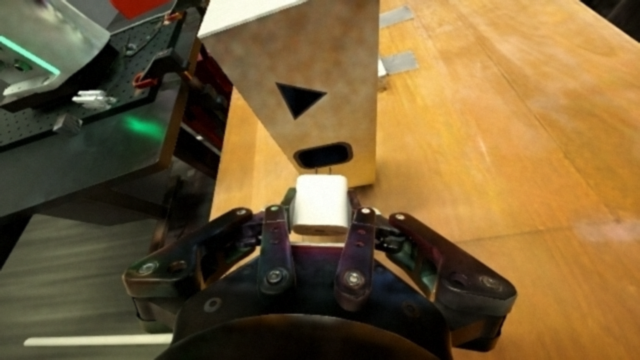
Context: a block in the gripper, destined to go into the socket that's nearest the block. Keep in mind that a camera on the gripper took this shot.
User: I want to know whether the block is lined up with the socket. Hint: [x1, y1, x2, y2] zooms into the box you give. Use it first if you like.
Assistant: [250, 100, 390, 240]
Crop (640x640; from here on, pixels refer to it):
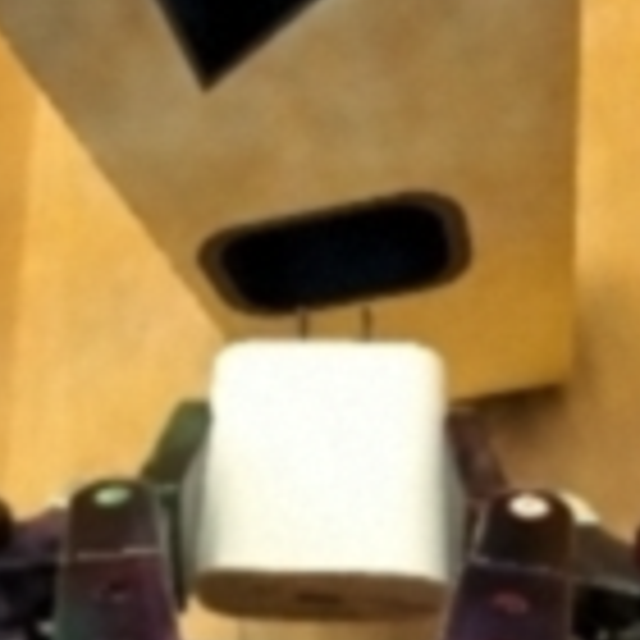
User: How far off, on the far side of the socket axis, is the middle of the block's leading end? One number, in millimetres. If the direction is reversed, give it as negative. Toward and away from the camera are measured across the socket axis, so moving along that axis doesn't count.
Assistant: -6.4
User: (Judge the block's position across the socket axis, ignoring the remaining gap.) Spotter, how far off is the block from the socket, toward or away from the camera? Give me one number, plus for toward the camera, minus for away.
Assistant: +6.4 mm
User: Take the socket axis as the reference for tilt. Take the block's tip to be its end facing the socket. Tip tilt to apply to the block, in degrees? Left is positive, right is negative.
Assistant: +6.5°
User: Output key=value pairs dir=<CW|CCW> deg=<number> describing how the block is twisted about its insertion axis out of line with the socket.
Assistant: dir=CW deg=10.1
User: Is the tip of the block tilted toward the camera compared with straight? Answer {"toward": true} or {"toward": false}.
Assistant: {"toward": false}
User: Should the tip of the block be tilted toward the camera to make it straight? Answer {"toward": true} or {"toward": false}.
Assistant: {"toward": true}
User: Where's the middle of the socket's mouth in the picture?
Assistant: (337, 261)
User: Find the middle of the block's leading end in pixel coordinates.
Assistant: (334, 311)
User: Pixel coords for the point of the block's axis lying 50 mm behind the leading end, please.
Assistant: (321, 554)
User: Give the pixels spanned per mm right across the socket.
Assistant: 4.7
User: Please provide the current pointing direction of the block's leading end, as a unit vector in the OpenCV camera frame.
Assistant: [0.05, -0.85, 0.53]
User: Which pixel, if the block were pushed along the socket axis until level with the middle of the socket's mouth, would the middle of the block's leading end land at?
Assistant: (328, 244)
